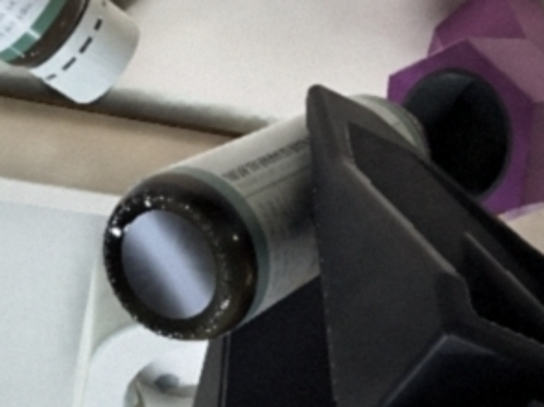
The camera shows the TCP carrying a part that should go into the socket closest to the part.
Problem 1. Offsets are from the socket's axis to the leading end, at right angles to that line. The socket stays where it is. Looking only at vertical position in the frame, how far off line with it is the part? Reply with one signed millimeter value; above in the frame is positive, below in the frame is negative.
-1 mm

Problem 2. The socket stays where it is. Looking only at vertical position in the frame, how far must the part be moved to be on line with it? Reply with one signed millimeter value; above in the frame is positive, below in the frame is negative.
+1 mm

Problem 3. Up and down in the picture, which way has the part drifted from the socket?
Down

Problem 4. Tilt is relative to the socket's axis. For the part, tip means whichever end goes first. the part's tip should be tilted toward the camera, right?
yes

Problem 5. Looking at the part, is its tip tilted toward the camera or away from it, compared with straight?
away

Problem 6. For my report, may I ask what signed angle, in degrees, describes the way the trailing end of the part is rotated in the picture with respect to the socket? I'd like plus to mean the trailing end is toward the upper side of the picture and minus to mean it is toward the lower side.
-10.3°

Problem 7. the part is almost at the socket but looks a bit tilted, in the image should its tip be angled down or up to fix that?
its tip should be angled down.
